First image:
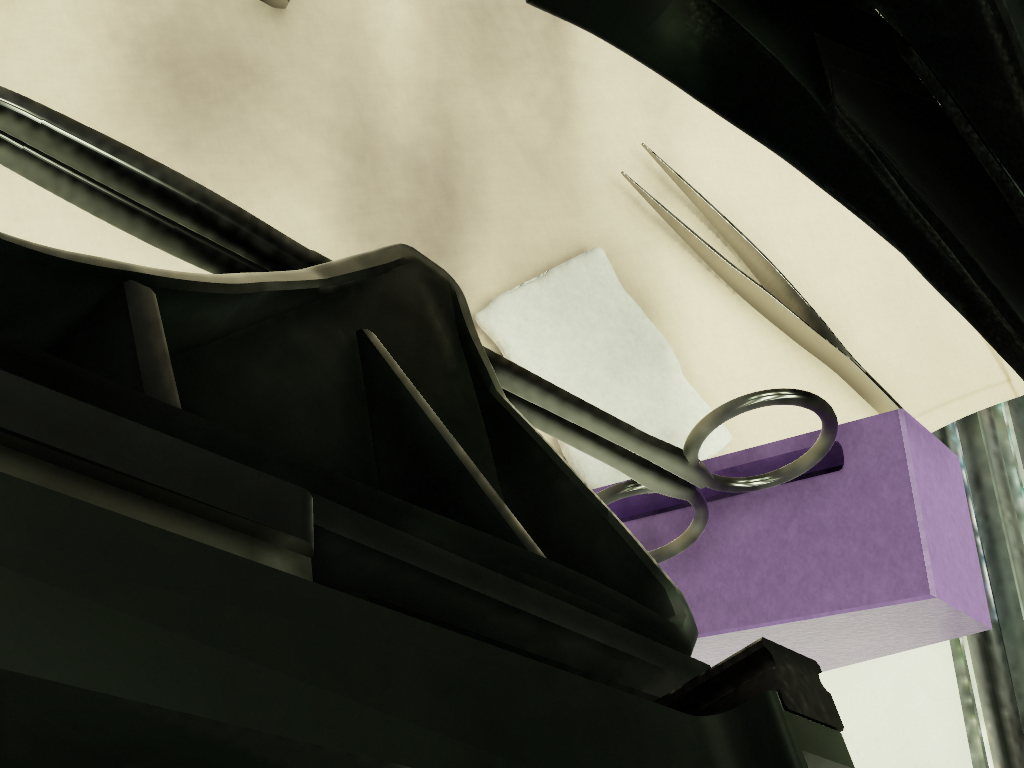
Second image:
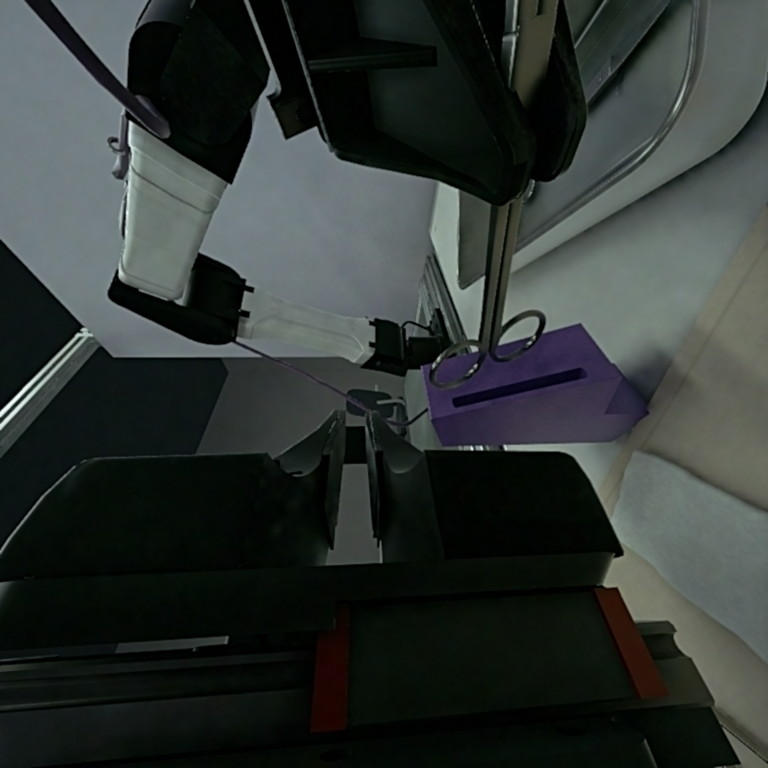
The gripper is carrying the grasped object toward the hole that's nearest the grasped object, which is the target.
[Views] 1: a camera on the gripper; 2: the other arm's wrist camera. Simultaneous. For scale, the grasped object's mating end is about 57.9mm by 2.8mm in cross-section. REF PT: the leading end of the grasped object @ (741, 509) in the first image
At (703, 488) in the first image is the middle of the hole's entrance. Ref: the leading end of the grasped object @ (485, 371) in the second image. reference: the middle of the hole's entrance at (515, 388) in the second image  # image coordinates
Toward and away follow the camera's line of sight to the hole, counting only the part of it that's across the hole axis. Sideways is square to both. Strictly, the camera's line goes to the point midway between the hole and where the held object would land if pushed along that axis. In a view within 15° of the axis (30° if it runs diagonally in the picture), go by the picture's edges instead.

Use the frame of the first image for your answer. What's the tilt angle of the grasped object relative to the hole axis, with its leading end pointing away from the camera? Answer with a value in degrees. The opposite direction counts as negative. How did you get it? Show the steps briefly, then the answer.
Leading end at (741, 509)
50 mm back along its center line: (574, 422)
If it were straight, that would be at (602, 434)
The difference has a component of 32.4 px further from the camera
At about 4.68 px/mm, that's 32.4 / 4.68 = 6.9 mm
Its back end leans asin(6.9 / 50) = 8° that way, so its leading end points nearer to the camera
=> -8

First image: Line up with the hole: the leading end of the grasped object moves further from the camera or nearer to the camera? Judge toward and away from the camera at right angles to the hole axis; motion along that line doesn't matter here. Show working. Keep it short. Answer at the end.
The first image: leading end at (741, 509), hole at (703, 488)
The second image: leading end at (485, 371), hole at (515, 388)
Let g be the gap along the axis, d the offset away from the first image's camera, and s the offset downward in the first image
s ≈ 0.1 mm
In the first image it looks -8.3 mm out along the axis: 0.54 g + 0.84 d = -8.3
In the second image it looks 8.2 mm out along the axis: 0.57 g - 0.26 d + 0.78 s = 8.2
Solving: g = 7.5 mm, d = -14.7 mm
=> further

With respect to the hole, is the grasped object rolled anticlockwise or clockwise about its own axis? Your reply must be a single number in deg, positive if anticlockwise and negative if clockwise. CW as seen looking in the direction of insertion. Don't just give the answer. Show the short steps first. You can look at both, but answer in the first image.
Across its leading end, its midline runs from (659, 562) to (831, 451)
Matched to the hole, that would run from (654, 534) to (839, 481)
So it's rolled about 18° anticlockwise
=> 18
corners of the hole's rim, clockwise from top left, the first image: (581, 505), (841, 439), (845, 469), (583, 532)
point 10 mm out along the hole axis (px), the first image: (680, 475)
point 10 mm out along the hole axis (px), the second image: (516, 375)
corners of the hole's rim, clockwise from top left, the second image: (451, 398), (582, 366), (589, 377), (453, 408)
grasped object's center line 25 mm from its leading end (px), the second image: (489, 336)
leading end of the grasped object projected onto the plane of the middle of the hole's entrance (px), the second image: (486, 380)
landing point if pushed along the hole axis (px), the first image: (758, 518)

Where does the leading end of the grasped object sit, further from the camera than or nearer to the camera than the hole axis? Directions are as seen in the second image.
further
